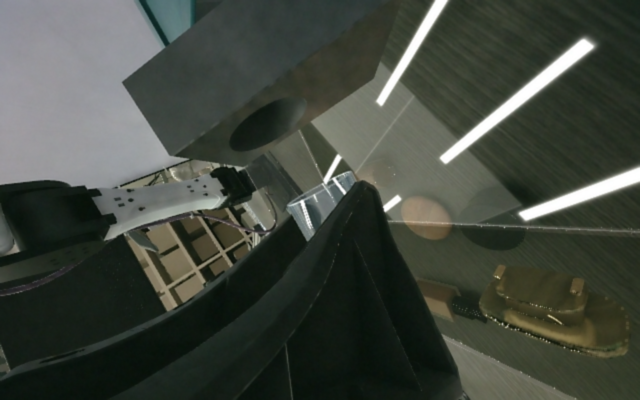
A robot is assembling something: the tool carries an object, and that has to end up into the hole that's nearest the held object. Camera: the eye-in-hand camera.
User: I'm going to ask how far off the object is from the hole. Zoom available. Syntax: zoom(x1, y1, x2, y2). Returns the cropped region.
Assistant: zoom(190, 30, 380, 220)
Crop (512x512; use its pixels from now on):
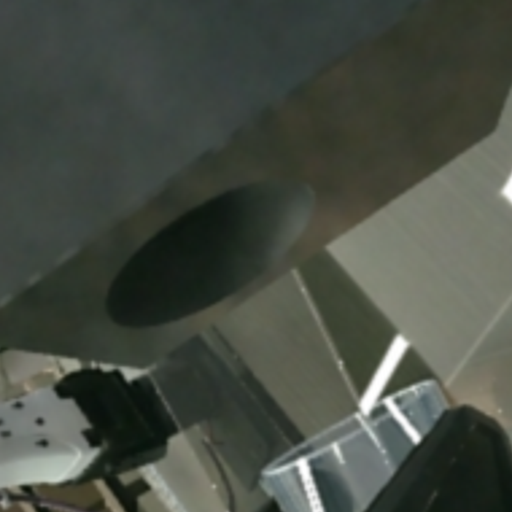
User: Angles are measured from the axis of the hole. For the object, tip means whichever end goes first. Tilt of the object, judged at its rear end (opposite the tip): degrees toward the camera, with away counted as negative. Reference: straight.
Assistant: -6°
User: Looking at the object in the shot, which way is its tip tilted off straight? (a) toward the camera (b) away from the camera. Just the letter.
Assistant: a
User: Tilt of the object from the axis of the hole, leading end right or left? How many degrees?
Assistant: Right, 4 degrees
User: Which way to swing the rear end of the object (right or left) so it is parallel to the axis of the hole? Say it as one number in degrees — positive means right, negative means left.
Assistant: 4
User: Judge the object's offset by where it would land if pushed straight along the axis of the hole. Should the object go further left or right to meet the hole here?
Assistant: left
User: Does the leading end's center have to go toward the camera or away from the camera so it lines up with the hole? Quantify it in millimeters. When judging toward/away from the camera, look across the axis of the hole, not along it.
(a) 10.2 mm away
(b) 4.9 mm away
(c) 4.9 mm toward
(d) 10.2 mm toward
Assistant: d
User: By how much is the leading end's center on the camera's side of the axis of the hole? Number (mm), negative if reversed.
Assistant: -10.2
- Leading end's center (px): [347, 425]
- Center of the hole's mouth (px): [215, 260]
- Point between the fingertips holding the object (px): [361, 441]
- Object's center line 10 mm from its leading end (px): [370, 469]
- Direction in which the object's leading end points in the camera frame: [-0.47, -0.87, -0.13]
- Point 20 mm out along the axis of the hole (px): [276, 356]
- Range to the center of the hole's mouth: 11.1 cm
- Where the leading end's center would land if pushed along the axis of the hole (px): [245, 265]
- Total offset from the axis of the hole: 11.1 mm
